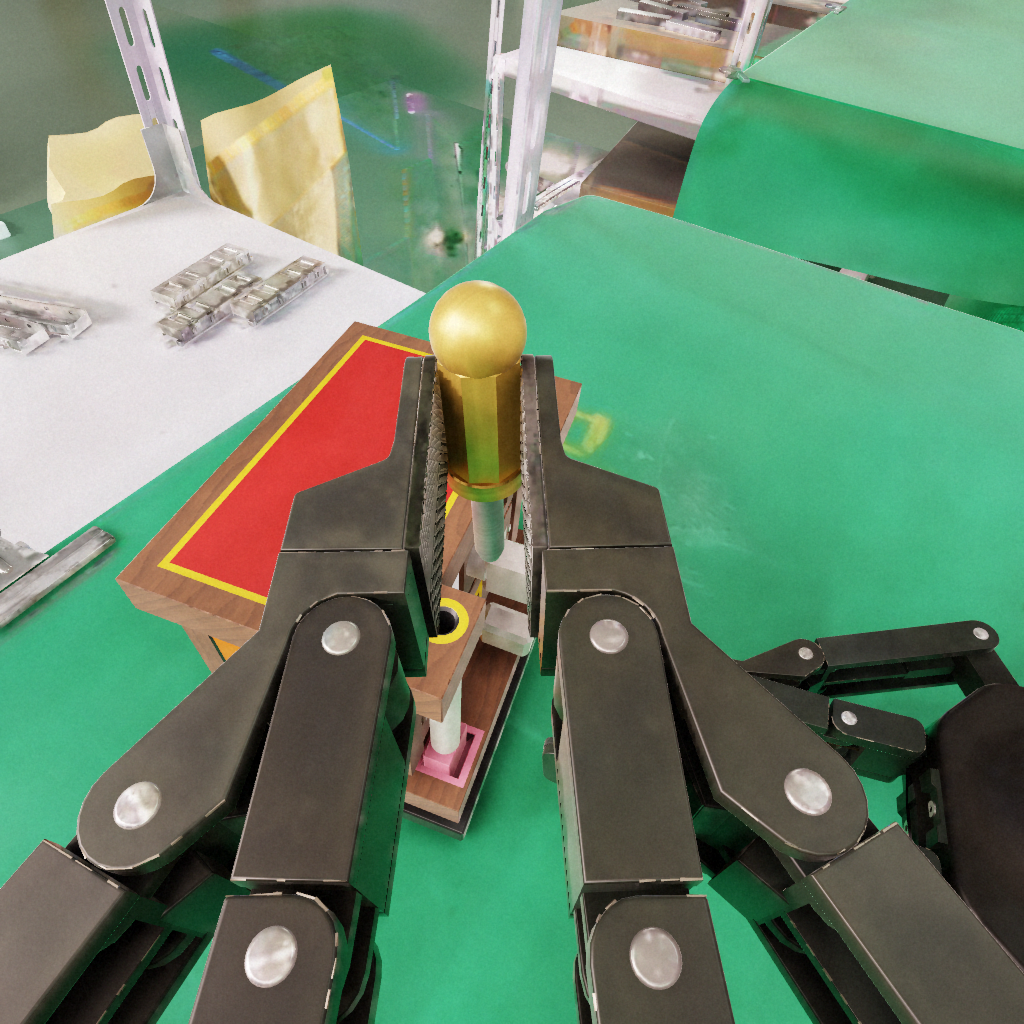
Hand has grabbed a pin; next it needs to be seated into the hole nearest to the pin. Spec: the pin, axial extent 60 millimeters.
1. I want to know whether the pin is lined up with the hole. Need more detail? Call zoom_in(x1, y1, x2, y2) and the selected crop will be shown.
zoom_in(350, 400, 620, 670)
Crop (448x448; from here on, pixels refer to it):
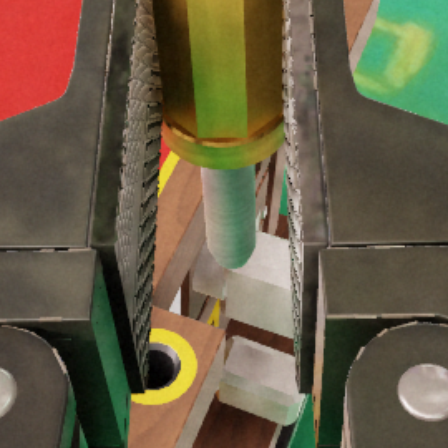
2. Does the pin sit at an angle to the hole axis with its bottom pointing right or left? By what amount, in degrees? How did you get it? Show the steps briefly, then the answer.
Bottom at [232, 256]
30 mm back along its center line: [223, 81]
If it were straight, that would be at [246, 83]
The difference has a component of 23.6 px left
At about 9.76 px/mm, that's 23.6 / 9.76 = 2.4 mm
Its top leans asin(2.4 / 30) = 5° that way, so its bottom points right
Final answer: Right, 5°
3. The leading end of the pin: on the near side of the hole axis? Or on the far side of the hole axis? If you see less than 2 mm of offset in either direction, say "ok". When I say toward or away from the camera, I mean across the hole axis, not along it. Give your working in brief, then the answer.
Bottom at [232, 256], hole at [152, 365]
Gap along the axis ≈ 32.6 mm
Pushed straight in, it lands at [222, 387]
Its miss has a component of 21.0 px to the near side
Scale that way ≈ 5.94 px/mm
Offset = 21.0 / 5.94 = 3.5 mm
Final answer: Near side
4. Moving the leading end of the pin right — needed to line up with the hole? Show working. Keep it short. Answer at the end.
Bottom at [232, 256], hole at [152, 365]
Gap along the axis ≈ 32.6 mm
Pushed straight in, it lands at [222, 387]
Its miss has a component of 69.7 px right
Scale that way ≈ 6.76 px/mm
Offset = 69.7 / 6.76 = 10.3 mm
Final answer: No
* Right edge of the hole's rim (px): [177, 366]
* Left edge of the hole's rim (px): [128, 365]
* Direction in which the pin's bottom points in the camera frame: [0.01, 0.65, 0.76]
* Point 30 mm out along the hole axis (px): [150, 244]
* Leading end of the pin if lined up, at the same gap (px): [150, 232]
